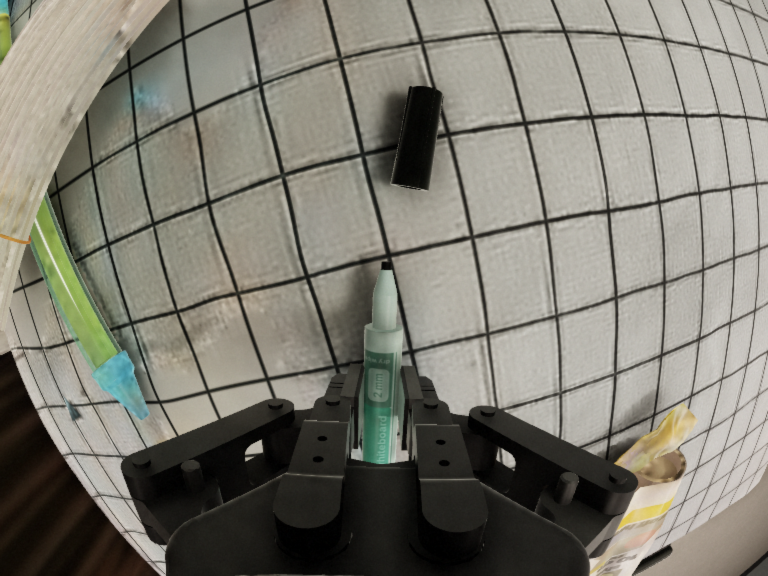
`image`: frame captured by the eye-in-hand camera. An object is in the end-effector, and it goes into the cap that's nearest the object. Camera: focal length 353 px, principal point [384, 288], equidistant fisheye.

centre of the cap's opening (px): [409, 187]
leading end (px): [386, 261]
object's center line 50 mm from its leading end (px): [382, 376]
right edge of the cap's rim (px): [422, 190]
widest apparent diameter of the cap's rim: 25 px
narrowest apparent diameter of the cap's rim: 2 px
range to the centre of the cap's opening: 14.3 cm
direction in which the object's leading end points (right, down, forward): [0.04, -0.99, -0.16]
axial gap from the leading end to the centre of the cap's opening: 0.0310 m
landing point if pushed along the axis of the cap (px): [399, 185]
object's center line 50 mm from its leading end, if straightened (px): [367, 371]
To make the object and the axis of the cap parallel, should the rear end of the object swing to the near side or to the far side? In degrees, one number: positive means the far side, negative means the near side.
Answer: +4
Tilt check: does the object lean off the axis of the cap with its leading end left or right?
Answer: left
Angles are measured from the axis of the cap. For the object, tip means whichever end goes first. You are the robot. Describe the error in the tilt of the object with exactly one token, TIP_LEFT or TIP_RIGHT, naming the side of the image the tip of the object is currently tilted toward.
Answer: TIP_LEFT
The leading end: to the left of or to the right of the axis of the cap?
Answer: left
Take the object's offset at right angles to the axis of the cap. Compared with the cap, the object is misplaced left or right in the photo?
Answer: Left
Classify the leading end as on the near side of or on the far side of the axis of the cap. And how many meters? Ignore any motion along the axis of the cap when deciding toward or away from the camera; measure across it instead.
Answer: Can't tell exactly from this view: probably between 0.0070 m to the near side and 0.0200 m to the far side. A closer look or another angle would help.
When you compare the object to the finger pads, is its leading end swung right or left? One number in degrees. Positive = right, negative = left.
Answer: 0
